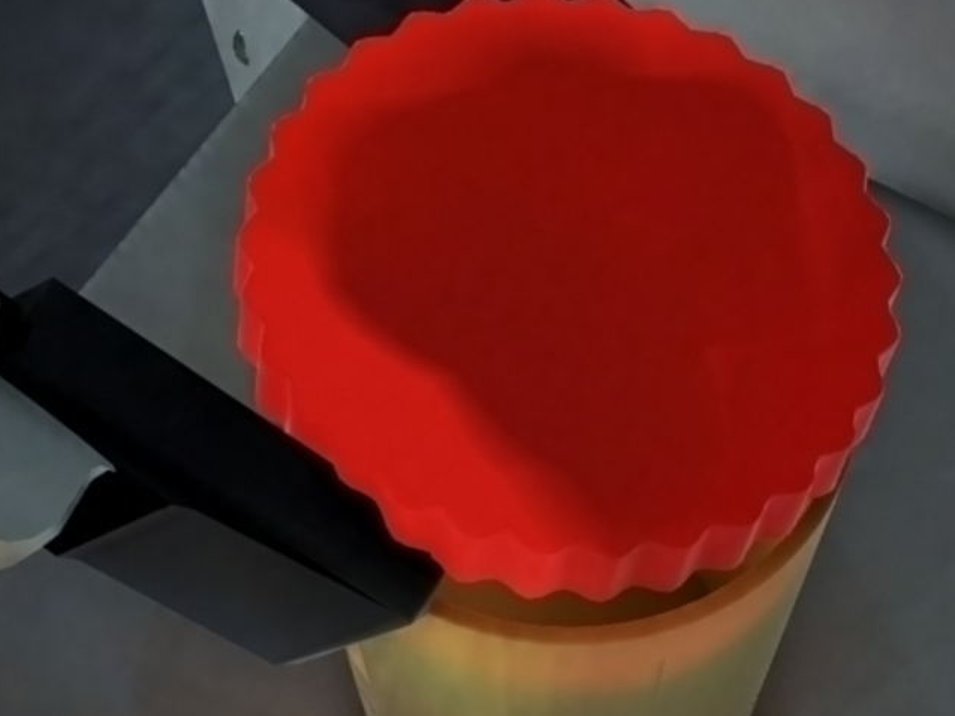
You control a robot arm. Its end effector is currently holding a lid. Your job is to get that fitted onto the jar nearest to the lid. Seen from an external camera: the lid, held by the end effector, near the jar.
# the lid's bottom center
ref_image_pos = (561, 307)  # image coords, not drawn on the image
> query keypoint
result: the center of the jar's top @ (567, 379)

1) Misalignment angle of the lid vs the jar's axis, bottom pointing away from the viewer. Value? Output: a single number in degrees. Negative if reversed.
+1

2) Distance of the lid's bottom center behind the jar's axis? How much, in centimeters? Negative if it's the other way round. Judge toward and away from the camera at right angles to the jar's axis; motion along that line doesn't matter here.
+0.4

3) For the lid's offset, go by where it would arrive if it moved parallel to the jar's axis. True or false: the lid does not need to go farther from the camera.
True

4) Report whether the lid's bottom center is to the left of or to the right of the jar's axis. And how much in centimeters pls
left, 0.1 cm

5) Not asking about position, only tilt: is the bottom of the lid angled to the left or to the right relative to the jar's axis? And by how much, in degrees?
left, 6 deg

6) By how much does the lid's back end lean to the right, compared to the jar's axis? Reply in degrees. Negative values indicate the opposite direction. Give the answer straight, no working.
+6
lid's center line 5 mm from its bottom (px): (569, 273)
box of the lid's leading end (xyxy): [236, 46, 881, 602]
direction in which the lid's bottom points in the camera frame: [-0.11, 0.50, 0.86]
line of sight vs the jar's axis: 31 deg
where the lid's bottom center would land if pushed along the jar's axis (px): (560, 332)
